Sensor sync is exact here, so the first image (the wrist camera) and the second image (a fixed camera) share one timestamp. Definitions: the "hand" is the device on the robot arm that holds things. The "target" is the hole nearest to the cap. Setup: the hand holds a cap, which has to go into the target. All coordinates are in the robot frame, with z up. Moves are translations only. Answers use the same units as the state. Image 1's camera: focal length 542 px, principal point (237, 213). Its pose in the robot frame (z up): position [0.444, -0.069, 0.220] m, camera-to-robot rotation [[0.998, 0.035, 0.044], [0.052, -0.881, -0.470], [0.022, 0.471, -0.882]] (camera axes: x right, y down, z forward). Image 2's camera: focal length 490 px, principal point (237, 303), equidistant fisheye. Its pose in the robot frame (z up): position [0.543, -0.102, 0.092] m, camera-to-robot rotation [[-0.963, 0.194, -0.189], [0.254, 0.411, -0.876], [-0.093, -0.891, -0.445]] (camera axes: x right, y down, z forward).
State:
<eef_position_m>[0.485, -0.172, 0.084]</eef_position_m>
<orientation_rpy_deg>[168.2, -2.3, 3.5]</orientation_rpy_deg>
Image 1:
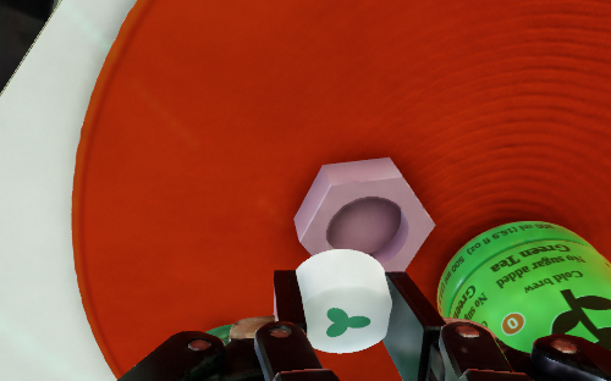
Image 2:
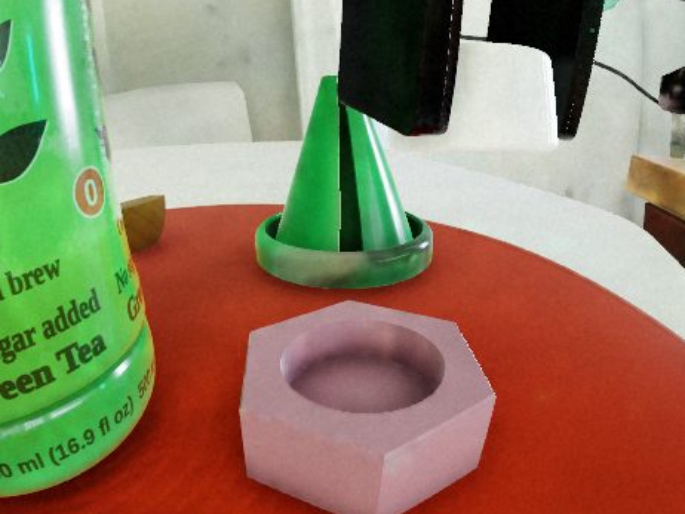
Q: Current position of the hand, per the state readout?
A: [0.485, -0.172, 0.084]

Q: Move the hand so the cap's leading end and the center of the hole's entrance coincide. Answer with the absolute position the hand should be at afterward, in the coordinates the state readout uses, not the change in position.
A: [0.505, -0.176, 0.045]
